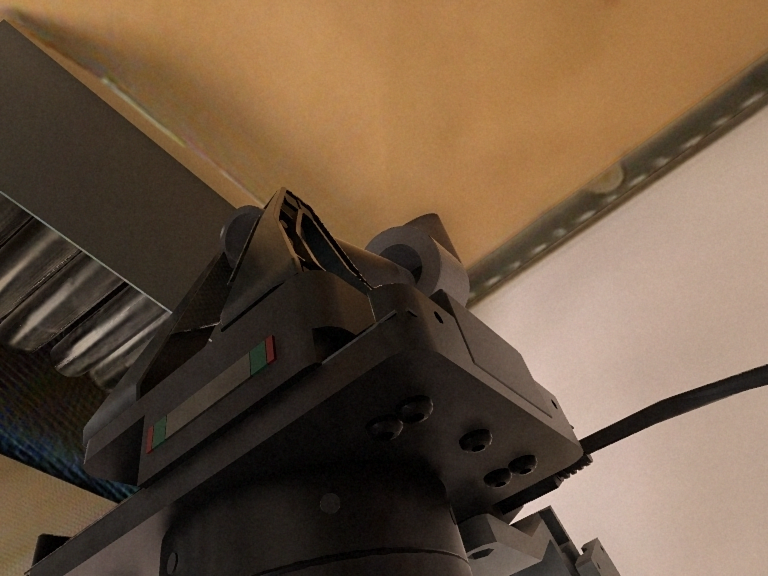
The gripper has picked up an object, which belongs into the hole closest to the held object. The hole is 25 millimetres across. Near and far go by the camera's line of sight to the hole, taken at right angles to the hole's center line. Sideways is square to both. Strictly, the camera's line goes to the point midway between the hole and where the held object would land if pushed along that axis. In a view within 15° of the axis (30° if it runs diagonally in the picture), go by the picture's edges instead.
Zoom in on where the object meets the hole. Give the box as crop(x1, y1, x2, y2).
crop(290, 180, 470, 360)
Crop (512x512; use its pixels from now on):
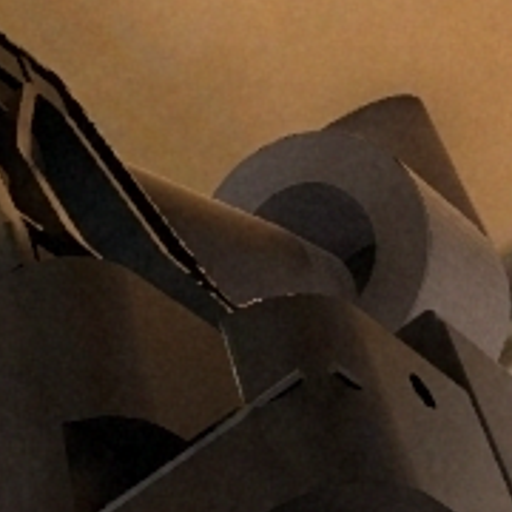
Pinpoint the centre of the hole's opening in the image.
[303, 256]
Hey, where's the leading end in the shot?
[302, 307]
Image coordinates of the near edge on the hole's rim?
[364, 289]
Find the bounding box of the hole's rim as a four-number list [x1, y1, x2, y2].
[234, 181, 375, 331]
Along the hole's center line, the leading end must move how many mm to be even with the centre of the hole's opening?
1.6 mm
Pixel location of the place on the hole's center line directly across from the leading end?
[299, 253]
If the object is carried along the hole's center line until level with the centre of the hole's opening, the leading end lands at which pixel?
[307, 309]
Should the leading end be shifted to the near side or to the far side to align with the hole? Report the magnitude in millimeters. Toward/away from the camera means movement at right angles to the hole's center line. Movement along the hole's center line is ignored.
far side, 5.3 mm
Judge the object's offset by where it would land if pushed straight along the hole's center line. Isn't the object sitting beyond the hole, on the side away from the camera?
No
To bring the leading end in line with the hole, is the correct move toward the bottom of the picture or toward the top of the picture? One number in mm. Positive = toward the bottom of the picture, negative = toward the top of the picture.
-7.2
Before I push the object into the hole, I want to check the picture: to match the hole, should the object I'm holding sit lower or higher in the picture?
higher
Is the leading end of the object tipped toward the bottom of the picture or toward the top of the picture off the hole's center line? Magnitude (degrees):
up, 4.6°
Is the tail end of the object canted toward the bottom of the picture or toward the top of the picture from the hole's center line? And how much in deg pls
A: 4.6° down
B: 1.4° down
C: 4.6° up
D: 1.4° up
A
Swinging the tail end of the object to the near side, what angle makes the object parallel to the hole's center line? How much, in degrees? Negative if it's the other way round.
0.9
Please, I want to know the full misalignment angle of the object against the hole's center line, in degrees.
4.7°
